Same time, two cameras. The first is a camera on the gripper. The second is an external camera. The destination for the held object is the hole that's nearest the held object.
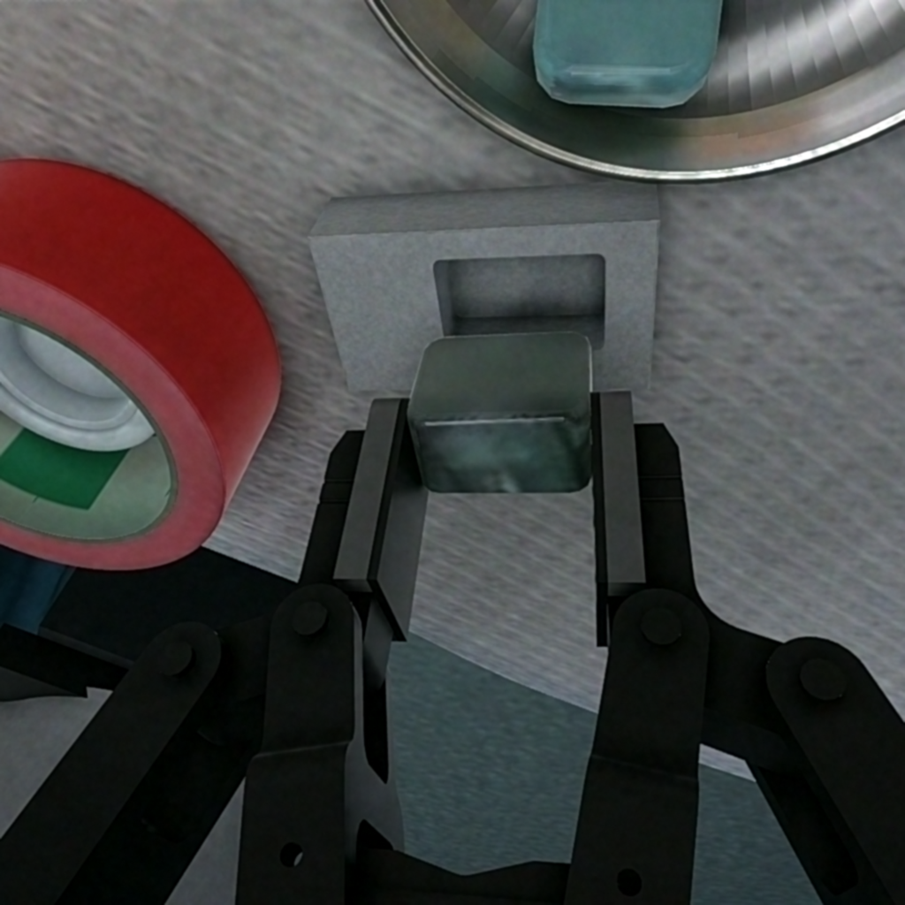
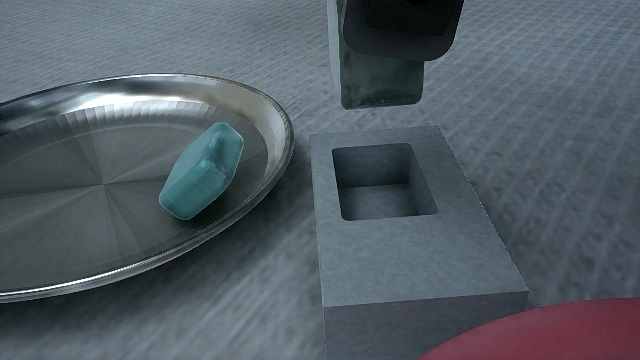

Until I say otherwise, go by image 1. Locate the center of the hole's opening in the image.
[520, 306]
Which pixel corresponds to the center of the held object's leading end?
[511, 370]
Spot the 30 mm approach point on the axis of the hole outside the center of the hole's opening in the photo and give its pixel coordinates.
[506, 390]
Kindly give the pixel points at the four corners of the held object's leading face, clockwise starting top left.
[431, 334], [585, 327], [587, 406], [445, 409]
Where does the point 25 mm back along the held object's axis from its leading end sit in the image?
[498, 458]
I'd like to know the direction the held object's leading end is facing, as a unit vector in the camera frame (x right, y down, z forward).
[0.14, -0.67, 0.73]
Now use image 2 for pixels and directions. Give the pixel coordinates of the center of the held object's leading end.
[372, 87]
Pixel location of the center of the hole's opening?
[379, 177]
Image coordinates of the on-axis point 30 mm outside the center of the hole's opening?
[381, 74]
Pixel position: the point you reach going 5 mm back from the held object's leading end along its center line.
[372, 67]
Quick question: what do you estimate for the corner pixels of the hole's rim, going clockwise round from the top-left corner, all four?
[331, 148], [409, 142], [440, 214], [342, 221]
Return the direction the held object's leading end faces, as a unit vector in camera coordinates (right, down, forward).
[0.06, 0.84, 0.53]
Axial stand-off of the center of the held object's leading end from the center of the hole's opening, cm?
2.66 cm
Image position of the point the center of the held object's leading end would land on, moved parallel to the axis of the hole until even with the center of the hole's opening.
[371, 176]
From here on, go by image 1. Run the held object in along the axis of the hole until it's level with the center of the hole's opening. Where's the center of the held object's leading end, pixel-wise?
[522, 298]
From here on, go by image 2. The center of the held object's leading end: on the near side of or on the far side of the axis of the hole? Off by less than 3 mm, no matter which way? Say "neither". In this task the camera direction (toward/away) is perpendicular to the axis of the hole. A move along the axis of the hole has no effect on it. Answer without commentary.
neither
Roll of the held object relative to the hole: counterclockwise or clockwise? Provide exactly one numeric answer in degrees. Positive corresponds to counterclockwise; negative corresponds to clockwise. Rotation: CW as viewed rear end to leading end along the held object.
+1
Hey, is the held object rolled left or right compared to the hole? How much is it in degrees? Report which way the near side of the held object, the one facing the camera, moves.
right, 1 degree
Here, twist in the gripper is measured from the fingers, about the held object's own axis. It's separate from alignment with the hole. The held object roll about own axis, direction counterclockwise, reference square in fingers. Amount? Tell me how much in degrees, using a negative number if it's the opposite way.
+1
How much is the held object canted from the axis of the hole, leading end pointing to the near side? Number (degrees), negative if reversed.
+1
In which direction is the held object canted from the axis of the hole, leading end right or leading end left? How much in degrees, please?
0 degrees
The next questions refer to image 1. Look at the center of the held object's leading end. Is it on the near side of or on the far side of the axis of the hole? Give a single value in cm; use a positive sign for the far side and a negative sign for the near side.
-0.22
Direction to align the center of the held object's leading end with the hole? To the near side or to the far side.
far side
